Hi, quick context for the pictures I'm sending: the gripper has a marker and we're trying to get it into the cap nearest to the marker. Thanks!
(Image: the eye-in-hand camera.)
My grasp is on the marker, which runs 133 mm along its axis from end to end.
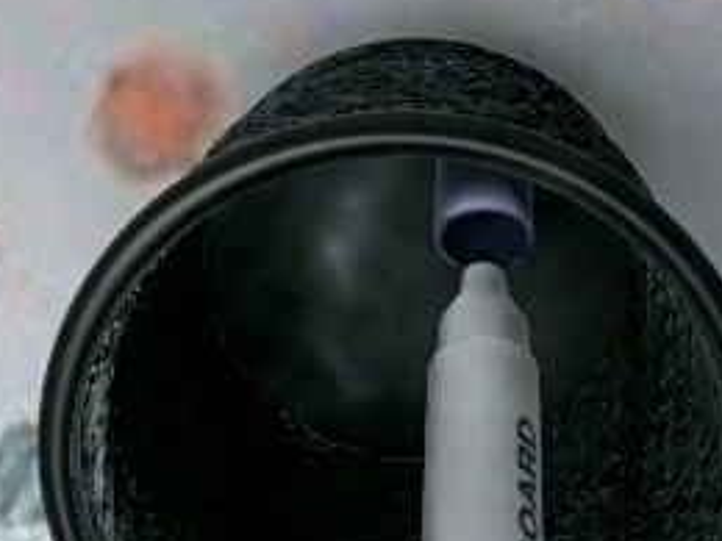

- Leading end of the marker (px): (483, 252)
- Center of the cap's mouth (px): (484, 240)
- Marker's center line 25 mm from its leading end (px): (483, 367)
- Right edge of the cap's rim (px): (527, 240)
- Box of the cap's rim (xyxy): [442, 212, 526, 267]
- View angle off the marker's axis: 41°
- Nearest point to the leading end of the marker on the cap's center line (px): (484, 282)
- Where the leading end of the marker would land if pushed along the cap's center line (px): (483, 209)

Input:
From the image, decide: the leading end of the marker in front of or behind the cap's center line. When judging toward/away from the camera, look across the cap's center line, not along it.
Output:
In front

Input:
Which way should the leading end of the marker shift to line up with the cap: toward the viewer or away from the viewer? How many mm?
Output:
Away, 7.3 mm

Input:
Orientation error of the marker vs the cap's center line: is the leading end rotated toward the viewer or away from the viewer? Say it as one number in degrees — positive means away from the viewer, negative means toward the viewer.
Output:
7

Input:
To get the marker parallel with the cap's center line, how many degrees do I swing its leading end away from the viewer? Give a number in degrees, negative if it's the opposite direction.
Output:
-7
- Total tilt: 7°
